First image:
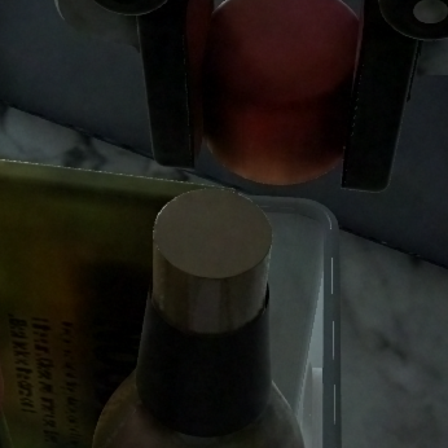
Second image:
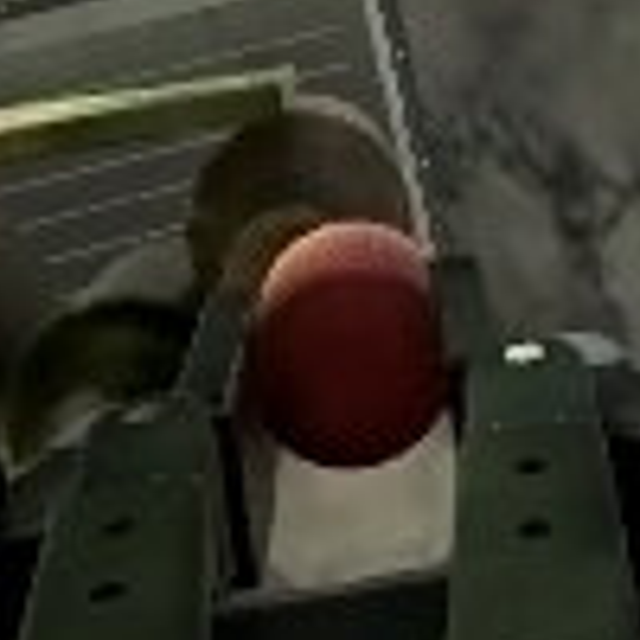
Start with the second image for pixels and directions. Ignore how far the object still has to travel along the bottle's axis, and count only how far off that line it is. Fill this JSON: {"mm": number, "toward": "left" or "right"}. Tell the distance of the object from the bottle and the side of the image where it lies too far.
{"mm": 9, "toward": "right"}

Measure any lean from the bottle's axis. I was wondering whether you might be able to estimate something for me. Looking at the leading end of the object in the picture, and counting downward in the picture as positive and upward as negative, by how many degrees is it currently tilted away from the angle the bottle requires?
-9°

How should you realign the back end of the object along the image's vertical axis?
Tilt it up

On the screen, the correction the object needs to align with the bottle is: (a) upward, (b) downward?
(b) downward

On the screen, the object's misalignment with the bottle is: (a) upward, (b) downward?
(a) upward

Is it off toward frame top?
Yes
